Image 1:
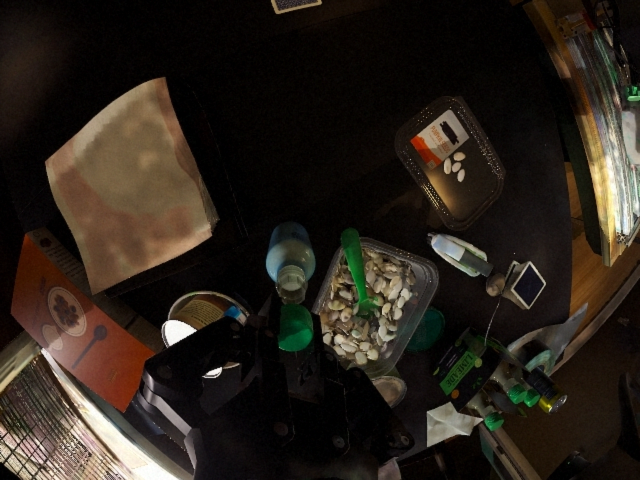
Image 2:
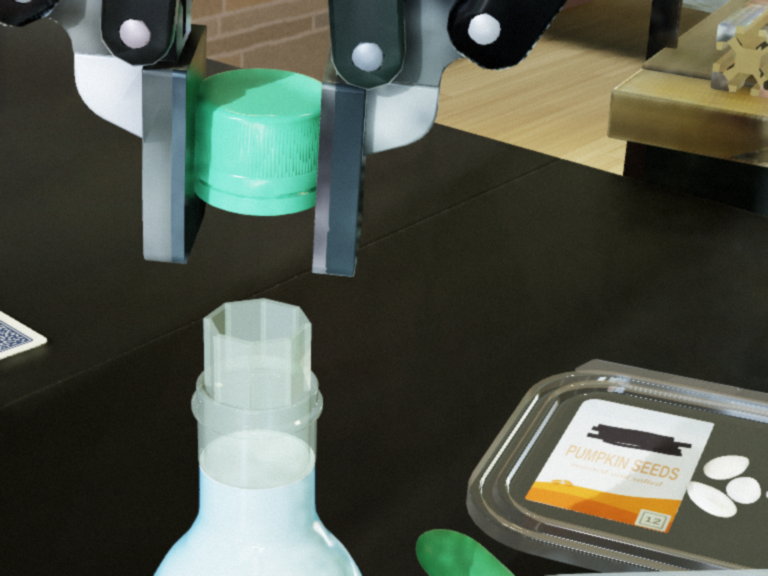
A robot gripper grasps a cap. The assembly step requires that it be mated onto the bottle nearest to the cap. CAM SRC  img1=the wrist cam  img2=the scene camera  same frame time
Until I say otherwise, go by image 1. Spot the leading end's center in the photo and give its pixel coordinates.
[291, 319]
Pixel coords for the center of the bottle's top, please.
[292, 294]
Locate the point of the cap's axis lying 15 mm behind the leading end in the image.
[292, 333]
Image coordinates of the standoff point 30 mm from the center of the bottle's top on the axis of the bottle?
[293, 314]
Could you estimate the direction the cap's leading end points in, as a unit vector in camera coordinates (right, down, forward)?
[-0.11, -0.33, 0.94]
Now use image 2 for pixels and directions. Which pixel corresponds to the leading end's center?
[261, 186]
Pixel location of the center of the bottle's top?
[257, 321]
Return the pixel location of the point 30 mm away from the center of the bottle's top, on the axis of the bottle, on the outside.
[257, 175]
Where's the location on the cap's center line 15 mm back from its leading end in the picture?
[263, 109]
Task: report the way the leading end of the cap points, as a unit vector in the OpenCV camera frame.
[-0.07, 0.87, 0.48]
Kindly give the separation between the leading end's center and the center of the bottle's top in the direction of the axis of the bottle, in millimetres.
29.4 mm
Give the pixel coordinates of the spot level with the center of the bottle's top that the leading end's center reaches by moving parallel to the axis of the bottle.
[261, 330]
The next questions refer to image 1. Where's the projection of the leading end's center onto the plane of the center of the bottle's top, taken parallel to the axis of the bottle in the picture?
[291, 299]
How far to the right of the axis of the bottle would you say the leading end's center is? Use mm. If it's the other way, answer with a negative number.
-0.9
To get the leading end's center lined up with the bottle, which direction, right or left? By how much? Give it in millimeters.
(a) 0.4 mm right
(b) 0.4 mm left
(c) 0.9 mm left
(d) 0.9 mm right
d
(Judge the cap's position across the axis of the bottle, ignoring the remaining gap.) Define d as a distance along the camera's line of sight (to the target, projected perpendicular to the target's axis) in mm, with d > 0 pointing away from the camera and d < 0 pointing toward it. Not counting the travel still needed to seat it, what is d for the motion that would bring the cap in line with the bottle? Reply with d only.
-4.1
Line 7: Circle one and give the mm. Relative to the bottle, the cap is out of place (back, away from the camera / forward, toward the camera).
Back, away from the camera, 4.1 mm
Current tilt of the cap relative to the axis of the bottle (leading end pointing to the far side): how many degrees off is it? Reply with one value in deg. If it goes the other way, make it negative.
-5
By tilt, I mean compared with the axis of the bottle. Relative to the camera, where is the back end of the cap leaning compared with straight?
Away from the camera
